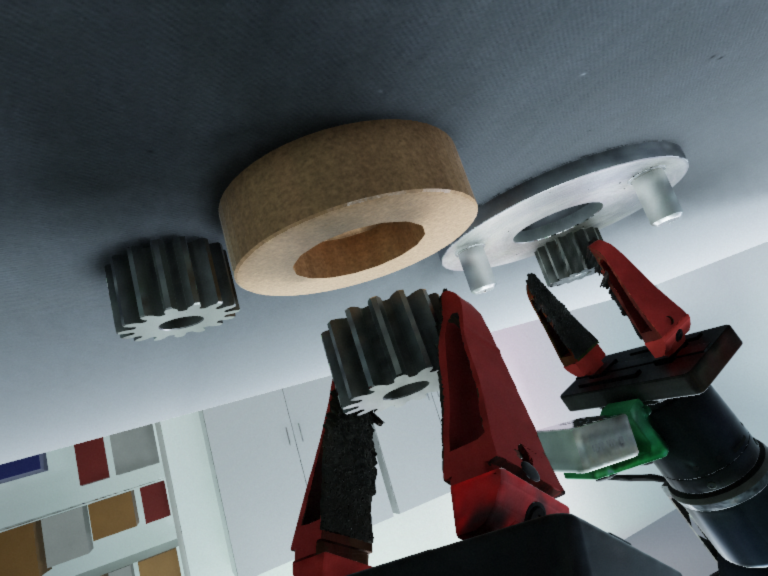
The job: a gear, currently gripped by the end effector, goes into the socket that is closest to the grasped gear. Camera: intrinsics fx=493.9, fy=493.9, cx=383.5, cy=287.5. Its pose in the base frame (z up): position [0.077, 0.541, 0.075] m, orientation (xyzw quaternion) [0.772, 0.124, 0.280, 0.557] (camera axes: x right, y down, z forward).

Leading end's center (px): (381,320)
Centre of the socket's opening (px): (360,252)
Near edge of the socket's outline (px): (353,229)
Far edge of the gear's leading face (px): (388,339)
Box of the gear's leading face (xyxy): [320, 288, 440, 347]
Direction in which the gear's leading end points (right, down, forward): [-0.31, -0.86, 0.41]
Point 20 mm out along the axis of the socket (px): (376,306)
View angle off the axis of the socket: 72°
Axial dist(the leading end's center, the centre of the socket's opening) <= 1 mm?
No
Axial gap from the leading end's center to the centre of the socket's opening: 25 mm
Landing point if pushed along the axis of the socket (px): (360,252)
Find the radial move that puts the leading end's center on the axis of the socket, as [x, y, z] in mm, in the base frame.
[-0.3, 0.0, 0.0]
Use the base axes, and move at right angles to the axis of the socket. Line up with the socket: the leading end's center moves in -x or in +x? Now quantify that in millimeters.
0 mm
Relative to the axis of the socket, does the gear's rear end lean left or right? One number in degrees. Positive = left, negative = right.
-2
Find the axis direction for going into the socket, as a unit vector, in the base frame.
[0.00, 0.00, -1.00]
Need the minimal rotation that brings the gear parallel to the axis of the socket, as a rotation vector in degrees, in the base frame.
[11, 5, 0]
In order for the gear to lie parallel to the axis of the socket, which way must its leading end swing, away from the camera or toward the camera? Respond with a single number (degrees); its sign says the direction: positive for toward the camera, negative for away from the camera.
+12
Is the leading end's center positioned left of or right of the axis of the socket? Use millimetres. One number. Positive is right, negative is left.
0
